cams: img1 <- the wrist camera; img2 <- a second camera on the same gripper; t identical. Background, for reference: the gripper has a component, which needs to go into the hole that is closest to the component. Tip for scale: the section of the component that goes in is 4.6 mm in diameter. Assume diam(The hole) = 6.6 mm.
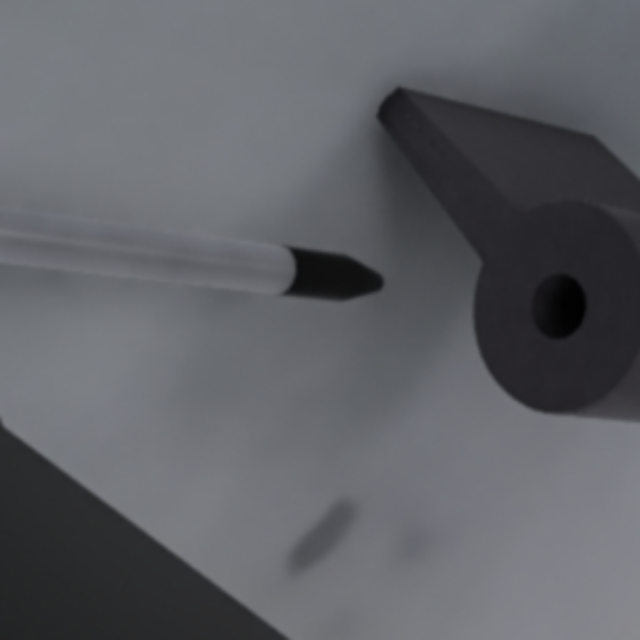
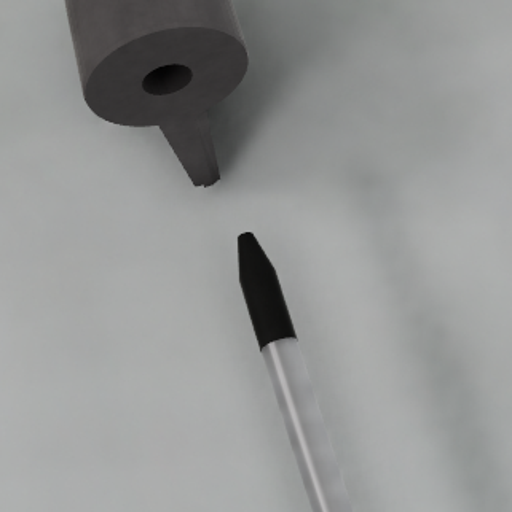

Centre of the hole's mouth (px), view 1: (558, 306)
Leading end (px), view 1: (379, 282)
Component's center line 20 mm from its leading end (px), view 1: (240, 264)
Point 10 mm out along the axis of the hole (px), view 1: (500, 297)
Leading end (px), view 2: (244, 232)
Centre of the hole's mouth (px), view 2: (167, 80)
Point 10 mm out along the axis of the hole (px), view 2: (185, 145)
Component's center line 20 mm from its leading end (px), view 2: (291, 385)
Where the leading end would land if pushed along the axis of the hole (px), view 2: (202, 89)
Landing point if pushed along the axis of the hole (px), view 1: (509, 302)
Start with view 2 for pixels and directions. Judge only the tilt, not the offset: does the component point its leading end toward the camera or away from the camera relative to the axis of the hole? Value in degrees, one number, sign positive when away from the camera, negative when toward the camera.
1
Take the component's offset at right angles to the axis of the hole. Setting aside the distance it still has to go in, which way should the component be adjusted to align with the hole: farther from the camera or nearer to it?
Nearer
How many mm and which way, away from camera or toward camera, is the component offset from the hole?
5 mm away from the camera.
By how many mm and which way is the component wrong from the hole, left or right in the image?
4 mm right
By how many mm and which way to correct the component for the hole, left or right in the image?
4 mm left
